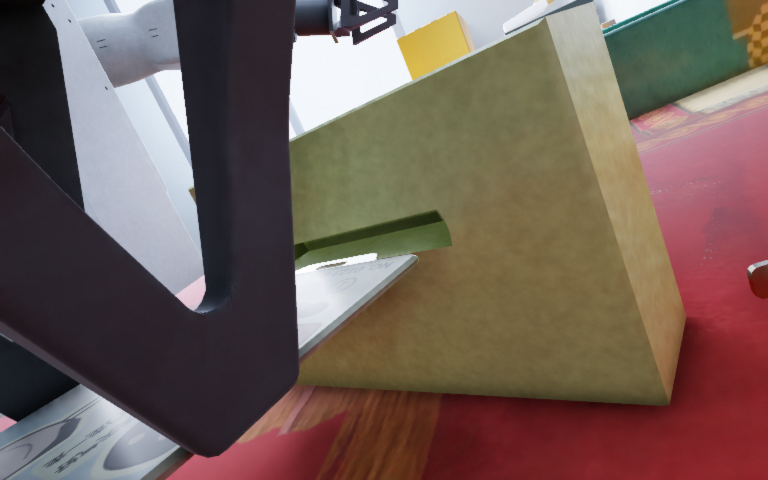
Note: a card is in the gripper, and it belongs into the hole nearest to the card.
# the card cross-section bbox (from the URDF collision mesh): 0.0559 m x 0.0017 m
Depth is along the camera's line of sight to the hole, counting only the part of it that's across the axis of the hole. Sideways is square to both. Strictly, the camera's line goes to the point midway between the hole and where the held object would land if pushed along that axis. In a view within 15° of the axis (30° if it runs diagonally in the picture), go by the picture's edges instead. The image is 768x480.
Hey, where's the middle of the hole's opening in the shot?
[336, 250]
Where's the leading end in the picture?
[341, 260]
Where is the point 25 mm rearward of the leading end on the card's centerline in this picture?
[260, 315]
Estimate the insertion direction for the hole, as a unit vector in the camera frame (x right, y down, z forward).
[0.55, -0.43, 0.72]
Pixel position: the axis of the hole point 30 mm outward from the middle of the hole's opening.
[236, 322]
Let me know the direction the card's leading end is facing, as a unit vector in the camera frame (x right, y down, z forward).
[0.56, -0.40, 0.73]
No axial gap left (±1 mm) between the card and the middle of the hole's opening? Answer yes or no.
Yes
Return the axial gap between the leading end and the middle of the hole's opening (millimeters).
0
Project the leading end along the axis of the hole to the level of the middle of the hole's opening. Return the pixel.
[341, 259]
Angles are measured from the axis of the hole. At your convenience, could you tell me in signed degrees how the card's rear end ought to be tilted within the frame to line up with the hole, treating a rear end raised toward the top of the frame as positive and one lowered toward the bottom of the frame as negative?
-2°
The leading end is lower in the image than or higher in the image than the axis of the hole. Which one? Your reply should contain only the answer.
Lower
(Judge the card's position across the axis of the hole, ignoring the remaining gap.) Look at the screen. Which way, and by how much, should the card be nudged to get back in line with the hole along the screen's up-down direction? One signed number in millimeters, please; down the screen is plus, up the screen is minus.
-2 mm
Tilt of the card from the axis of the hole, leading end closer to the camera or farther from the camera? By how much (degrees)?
1° farther
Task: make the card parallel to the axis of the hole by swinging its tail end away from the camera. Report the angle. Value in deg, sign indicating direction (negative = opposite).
1
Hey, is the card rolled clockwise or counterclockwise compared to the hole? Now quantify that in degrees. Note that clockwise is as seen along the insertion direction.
0°
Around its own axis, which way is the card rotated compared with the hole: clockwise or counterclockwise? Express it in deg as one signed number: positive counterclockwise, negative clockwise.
0
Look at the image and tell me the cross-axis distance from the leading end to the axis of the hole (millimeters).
2
